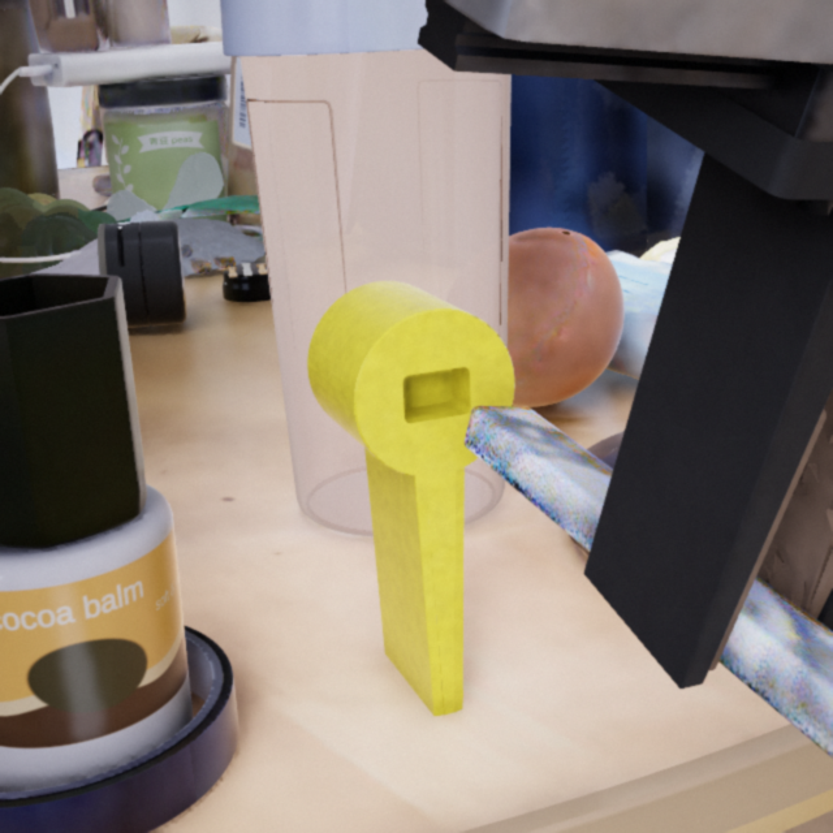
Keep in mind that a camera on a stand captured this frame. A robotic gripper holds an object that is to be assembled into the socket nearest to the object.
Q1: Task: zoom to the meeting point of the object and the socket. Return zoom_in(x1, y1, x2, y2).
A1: zoom_in(370, 320, 700, 650)
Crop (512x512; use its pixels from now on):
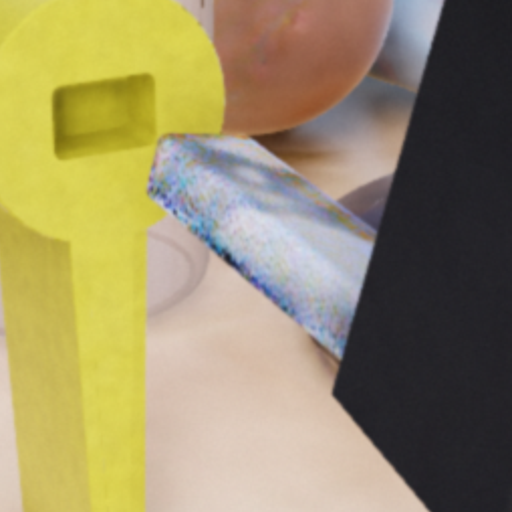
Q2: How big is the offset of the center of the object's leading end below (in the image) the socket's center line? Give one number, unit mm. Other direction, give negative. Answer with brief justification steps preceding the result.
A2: Leading end at [194, 162], socket at [104, 116]
Gap along the axis ≈ 27.8 mm
Pushed straight in, it lands at [107, 105]
Its miss has a component of 10.5 px up in the image
Scale that way ≈ 7.01 px/mm
Offset = 10.5 / 7.01 = 1.5 mm
Answer: -1.5
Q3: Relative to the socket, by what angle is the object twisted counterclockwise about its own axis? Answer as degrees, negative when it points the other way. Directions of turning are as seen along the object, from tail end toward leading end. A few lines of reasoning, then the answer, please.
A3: Across its leading end, its midline runs from [186, 195] to [202, 130]
Matched to the socket, that would run from [192, 194] to [196, 131]
So it's rolled about 12° clockwise
Answer: -12
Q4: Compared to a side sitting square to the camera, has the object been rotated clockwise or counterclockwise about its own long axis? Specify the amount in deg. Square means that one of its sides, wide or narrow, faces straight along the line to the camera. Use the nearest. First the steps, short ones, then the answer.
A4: Across its leading end, its midline runs from [186, 195] to [202, 130]
Square to the camera, that would run from [172, 190] to [216, 135]
So it's rolled about 31° counterclockwise
Answer: 31 degrees counterclockwise
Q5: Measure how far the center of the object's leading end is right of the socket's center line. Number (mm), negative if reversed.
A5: 0.4
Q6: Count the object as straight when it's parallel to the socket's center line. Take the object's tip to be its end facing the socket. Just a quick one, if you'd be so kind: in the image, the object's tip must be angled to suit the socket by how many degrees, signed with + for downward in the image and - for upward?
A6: +8°
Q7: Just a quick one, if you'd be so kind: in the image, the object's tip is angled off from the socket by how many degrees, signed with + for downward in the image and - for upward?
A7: -8°
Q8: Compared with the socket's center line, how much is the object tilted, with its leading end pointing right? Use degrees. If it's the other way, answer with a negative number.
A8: -6
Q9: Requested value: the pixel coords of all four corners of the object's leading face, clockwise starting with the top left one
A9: [156, 129], [247, 131], [230, 194], [140, 195]
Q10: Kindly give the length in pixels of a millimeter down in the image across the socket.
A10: 7.0
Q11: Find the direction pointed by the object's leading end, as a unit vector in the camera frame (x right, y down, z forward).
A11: [-0.46, -0.40, 0.79]
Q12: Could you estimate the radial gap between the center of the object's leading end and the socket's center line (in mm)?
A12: 1.6
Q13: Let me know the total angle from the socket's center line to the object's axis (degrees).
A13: 10
